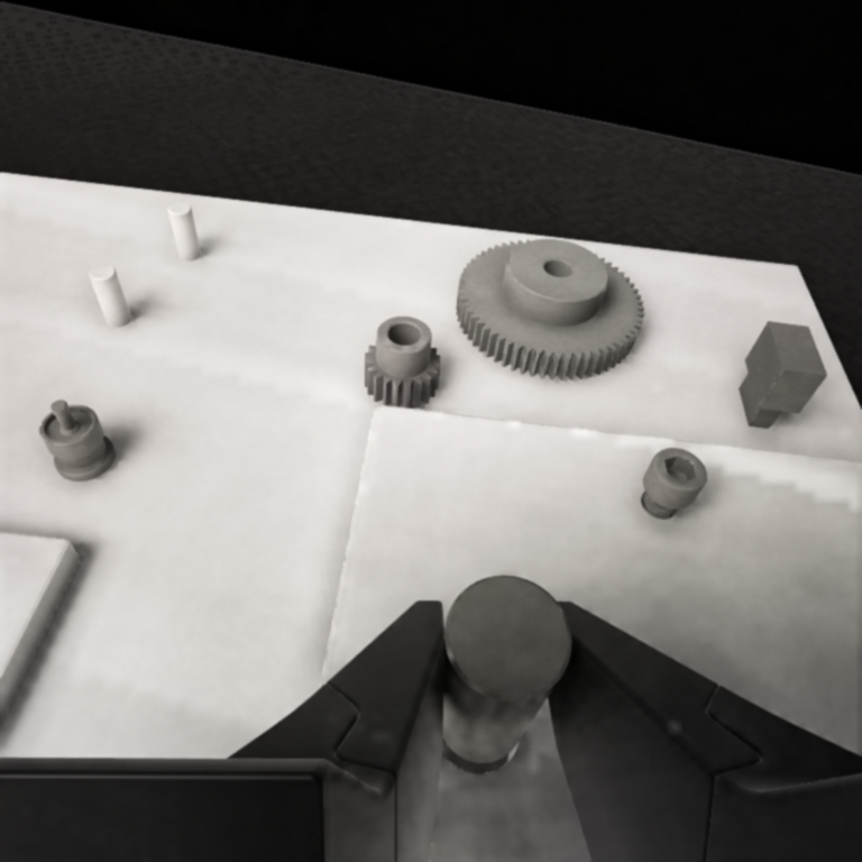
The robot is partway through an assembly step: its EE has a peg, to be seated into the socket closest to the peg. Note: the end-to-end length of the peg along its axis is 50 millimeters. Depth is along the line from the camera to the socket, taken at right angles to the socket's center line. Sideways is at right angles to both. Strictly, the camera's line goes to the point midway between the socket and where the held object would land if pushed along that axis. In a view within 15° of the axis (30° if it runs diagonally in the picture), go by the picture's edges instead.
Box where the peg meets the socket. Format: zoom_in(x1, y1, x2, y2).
zoom_in(380, 450, 670, 740)
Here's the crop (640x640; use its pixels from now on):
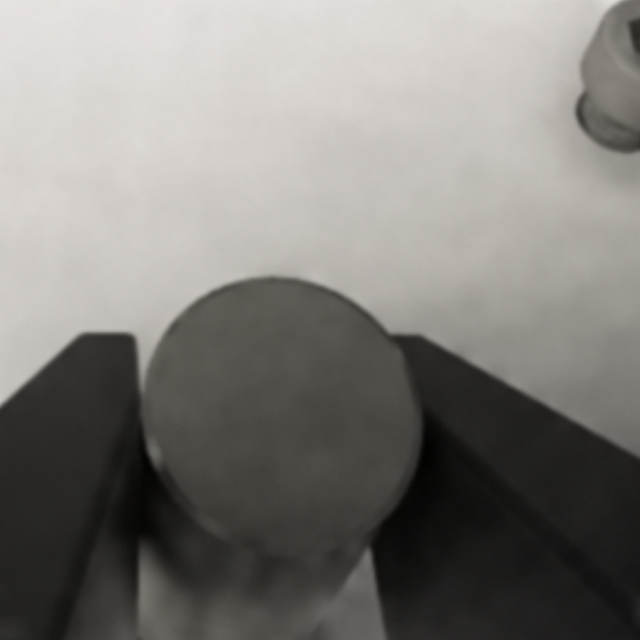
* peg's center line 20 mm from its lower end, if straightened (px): (256, 502)
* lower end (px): (220, 588)
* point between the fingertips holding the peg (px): (228, 407)
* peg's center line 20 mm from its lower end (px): (240, 531)
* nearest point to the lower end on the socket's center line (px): (223, 587)
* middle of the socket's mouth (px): (214, 609)
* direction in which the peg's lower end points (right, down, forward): [-0.01, 0.56, 0.83]
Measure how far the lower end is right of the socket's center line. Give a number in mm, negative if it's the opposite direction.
-0.2
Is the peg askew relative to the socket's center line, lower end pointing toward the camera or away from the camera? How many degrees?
away, 7.1°
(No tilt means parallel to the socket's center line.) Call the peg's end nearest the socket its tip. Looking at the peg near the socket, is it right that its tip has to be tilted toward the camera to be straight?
Yes
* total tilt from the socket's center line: 7.1°
